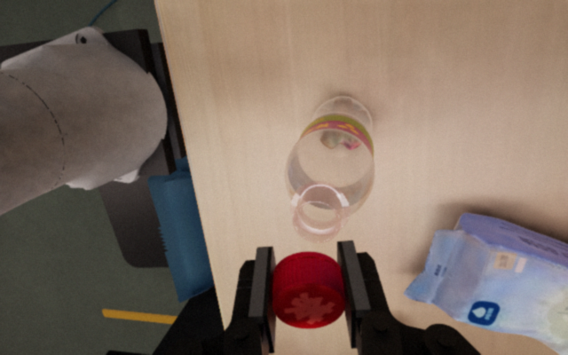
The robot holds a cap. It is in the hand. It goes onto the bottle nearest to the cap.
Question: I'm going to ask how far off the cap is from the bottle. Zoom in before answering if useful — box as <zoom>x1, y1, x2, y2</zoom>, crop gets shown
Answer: <zoom>230, 175, 410, 355</zoom>
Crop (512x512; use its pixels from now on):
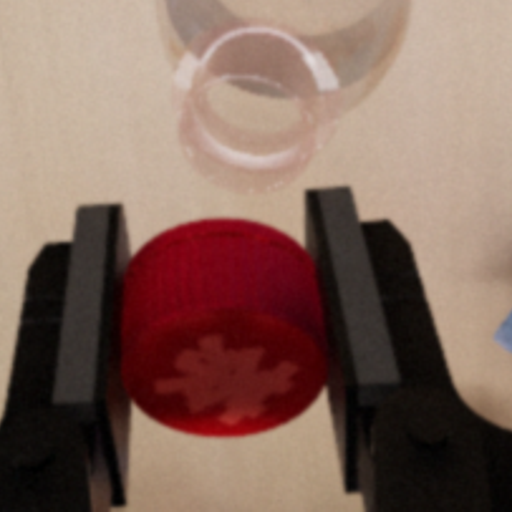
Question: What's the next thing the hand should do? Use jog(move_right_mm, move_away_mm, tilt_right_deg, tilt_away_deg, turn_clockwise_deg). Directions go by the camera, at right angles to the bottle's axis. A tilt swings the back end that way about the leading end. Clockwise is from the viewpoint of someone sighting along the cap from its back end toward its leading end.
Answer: jog(-1.9, -6.9, -13, -11, 0)
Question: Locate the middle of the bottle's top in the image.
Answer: (245, 135)
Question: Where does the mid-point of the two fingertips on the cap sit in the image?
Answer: (219, 268)
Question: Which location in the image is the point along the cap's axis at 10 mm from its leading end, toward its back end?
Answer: (223, 342)
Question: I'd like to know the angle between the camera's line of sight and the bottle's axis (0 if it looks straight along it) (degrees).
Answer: 29
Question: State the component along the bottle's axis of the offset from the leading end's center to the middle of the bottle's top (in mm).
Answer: 35
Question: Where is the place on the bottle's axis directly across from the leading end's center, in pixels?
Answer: (216, 246)
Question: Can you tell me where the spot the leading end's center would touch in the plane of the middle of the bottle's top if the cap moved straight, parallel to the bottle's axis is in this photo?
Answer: (247, 170)
